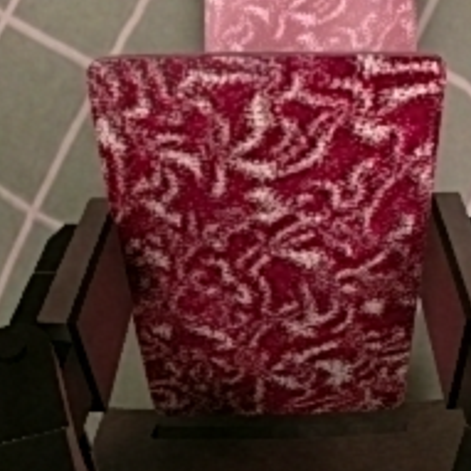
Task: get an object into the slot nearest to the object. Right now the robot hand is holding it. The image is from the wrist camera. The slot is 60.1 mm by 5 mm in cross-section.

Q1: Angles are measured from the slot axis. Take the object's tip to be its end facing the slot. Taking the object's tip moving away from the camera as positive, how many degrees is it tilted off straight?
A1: 15°
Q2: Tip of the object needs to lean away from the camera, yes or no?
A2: No
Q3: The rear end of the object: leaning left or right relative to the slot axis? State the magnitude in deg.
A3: 0 deg
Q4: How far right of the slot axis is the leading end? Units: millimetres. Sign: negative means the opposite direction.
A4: 0
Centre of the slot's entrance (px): (279, 431)
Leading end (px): (280, 411)
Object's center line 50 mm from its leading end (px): (272, 246)
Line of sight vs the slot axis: 50 deg
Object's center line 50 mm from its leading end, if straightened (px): (273, 213)
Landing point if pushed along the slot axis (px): (280, 423)
